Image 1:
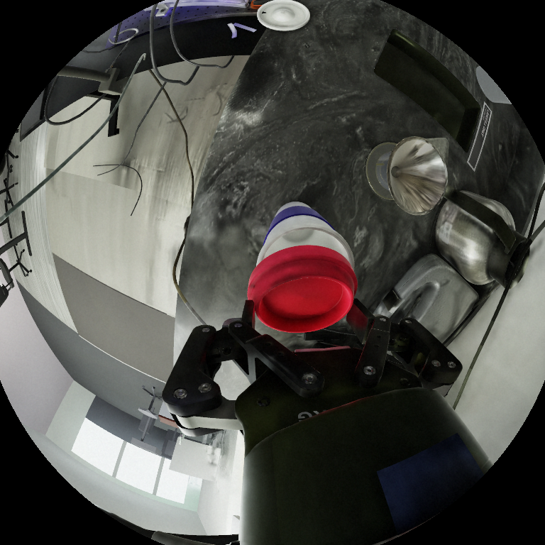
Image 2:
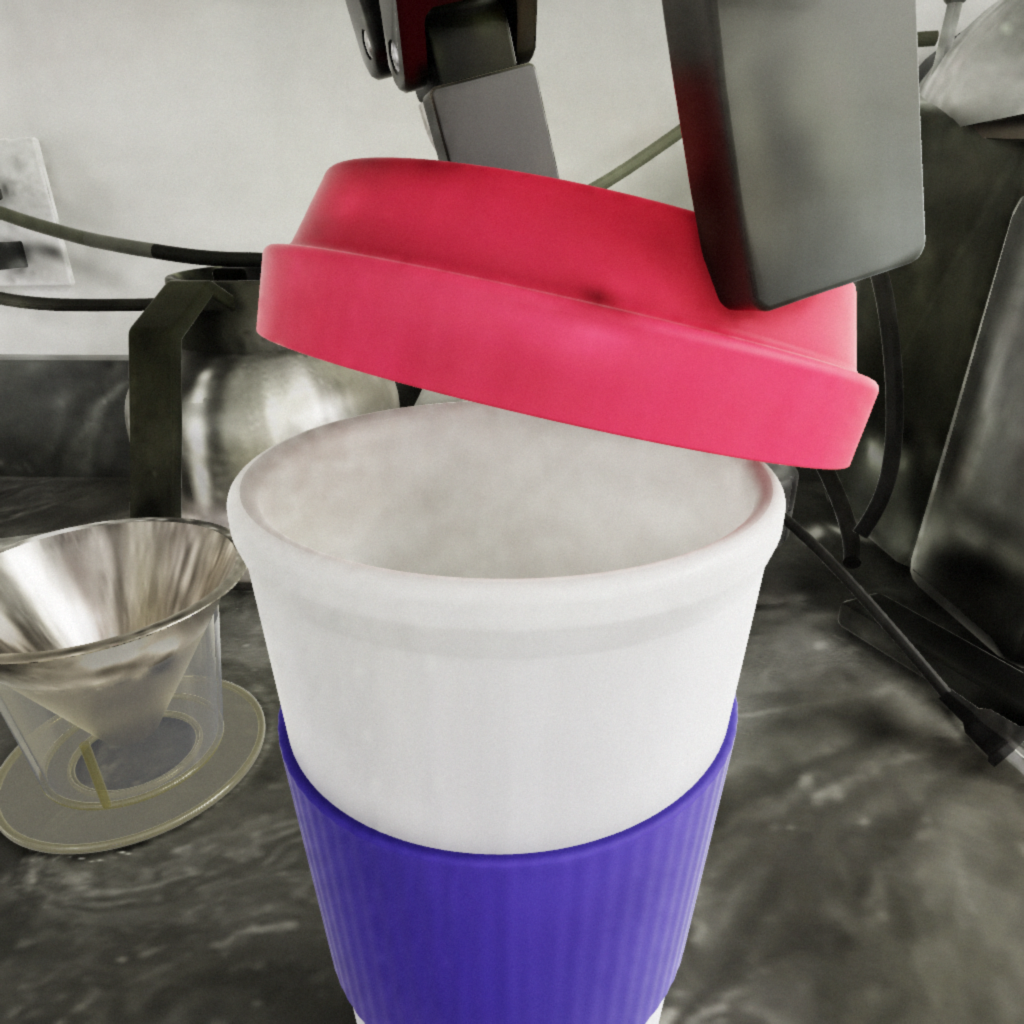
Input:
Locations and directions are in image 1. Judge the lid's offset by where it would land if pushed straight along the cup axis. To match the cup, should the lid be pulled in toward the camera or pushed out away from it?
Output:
Pulled in
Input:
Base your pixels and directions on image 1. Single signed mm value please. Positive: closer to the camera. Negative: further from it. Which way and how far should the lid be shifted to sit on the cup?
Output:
5.1
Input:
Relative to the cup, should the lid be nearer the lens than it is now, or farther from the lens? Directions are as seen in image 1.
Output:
Nearer
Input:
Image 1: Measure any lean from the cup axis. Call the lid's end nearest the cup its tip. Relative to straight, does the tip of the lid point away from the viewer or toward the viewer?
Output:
toward
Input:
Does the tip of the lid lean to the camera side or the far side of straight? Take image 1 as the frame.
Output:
It leans to the camera side, by 15.0°.
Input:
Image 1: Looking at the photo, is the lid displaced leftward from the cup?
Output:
Yes
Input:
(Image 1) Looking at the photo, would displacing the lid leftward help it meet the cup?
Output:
No
